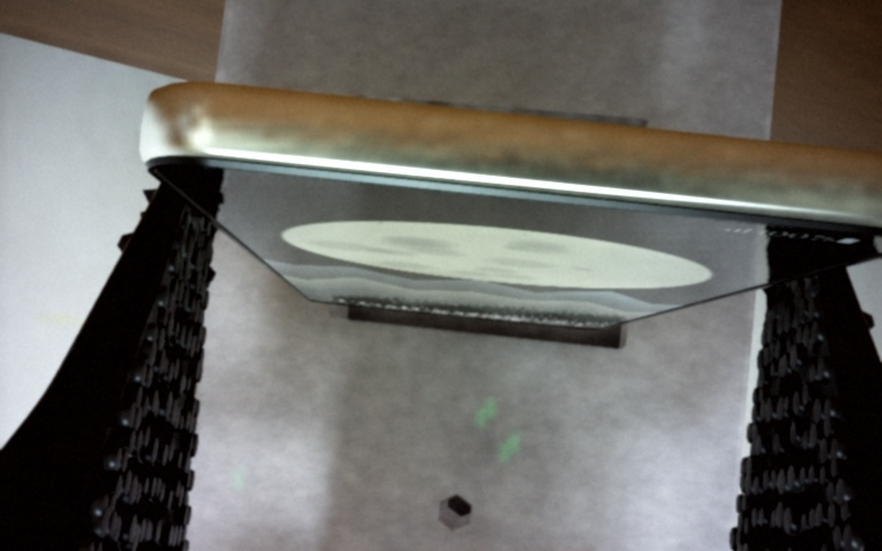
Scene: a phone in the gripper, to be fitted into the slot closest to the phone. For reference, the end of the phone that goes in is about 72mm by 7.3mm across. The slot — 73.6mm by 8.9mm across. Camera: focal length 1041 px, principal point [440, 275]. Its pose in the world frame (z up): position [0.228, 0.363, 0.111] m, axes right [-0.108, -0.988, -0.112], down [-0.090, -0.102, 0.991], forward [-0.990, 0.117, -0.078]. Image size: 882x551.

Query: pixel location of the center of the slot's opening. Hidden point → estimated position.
[476, 315]
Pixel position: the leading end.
[454, 301]
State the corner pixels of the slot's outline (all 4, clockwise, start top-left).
[332, 281], [629, 313], [625, 349], [327, 317]
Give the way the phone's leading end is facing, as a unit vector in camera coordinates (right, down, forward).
[-0.04, 0.10, 0.99]
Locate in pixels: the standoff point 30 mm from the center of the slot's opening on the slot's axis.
[466, 308]
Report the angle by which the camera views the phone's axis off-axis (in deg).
5°
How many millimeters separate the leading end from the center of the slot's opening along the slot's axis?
Can't tell exactly when looking along the axis: probably 0 to 17 mm. A look from the side would settle it.
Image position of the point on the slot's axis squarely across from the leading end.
[475, 314]
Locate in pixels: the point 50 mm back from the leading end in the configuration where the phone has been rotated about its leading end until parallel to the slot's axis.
[430, 285]
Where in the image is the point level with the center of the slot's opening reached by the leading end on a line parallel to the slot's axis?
[455, 302]
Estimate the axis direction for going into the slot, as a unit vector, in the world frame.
[-1.00, 0.00, 0.00]
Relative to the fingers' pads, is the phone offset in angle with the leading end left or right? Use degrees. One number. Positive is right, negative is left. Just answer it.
-1
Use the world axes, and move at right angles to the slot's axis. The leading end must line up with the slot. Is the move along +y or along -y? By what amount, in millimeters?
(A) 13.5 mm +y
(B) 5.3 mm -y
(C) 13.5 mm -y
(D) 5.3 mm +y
B
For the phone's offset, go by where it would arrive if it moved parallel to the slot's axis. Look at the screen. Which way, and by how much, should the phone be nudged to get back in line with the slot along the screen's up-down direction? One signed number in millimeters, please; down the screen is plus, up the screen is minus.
+3.1 mm
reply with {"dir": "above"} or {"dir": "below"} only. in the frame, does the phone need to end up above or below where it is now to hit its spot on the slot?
{"dir": "below"}
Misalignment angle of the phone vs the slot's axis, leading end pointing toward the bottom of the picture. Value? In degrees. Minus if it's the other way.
1
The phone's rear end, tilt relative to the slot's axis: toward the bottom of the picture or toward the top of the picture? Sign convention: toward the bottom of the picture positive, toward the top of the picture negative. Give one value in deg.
-1
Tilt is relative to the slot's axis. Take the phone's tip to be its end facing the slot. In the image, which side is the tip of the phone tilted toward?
Left
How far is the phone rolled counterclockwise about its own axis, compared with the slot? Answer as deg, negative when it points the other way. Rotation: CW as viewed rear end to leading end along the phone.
1
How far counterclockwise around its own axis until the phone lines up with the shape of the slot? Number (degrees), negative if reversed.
-1
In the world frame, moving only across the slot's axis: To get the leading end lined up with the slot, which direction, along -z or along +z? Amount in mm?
+z, 2.5 mm
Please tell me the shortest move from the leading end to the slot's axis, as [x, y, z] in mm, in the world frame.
[0.0, -5.3, 2.5]
